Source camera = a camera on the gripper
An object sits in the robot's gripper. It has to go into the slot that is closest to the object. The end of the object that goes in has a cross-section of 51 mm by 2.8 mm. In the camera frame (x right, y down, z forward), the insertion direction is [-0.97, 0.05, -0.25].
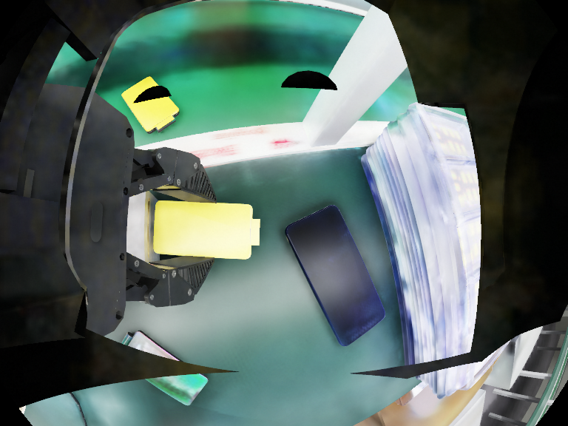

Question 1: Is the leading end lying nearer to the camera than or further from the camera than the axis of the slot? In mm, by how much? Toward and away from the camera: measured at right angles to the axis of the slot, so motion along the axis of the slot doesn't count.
Can't tell exactly from this view: probably between 5.0 mm nearer and 8.0 mm further. I'd look again from closer, or from another side.

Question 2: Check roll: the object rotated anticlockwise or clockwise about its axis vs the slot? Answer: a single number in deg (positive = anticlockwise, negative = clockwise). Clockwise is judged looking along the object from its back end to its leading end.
9

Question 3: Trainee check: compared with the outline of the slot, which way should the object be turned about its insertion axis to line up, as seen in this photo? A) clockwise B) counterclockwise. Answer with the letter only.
A

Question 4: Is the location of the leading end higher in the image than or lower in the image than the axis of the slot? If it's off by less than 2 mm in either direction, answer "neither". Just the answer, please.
neither

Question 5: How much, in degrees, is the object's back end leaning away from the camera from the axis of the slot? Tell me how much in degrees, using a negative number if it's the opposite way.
-6

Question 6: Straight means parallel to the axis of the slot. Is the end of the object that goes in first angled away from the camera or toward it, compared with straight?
away

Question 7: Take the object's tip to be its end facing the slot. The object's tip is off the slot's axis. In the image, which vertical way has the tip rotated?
Up

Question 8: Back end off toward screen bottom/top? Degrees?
Toward screen bottom, 6°
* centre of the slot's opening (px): [148, 227]
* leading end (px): [154, 226]
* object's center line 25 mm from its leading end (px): [177, 228]
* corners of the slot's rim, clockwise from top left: [148, 200], [149, 201], [149, 254], [147, 254]
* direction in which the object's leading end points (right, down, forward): [-0.99, -0.05, -0.15]
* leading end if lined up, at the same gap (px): [152, 226]
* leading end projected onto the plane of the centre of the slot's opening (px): [149, 226]
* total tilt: 8°
